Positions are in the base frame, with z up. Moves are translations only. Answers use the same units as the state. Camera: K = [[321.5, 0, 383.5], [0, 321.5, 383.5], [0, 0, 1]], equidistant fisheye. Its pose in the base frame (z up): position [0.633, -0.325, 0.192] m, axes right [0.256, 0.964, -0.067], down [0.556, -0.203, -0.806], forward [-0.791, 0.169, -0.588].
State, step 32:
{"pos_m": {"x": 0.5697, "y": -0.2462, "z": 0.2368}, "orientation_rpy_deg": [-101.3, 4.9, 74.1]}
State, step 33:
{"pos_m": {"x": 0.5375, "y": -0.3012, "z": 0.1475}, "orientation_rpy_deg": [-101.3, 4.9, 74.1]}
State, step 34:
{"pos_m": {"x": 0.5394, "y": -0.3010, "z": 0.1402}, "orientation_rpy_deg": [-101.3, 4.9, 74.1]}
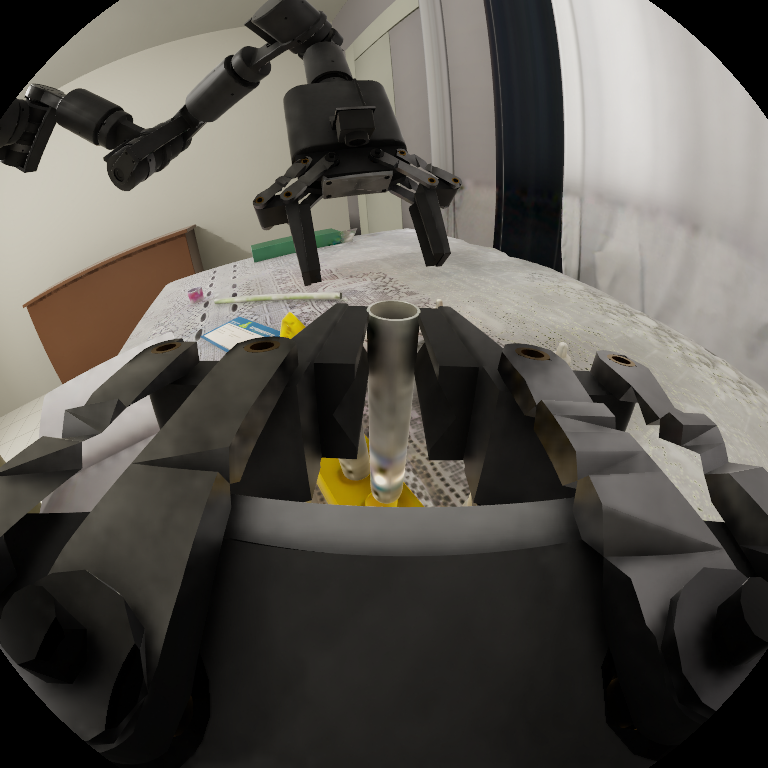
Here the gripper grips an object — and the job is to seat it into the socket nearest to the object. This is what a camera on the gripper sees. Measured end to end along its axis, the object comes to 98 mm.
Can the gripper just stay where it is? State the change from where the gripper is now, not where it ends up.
{"x": 0.0000, "y": 0.0000, "z": 0.0000}
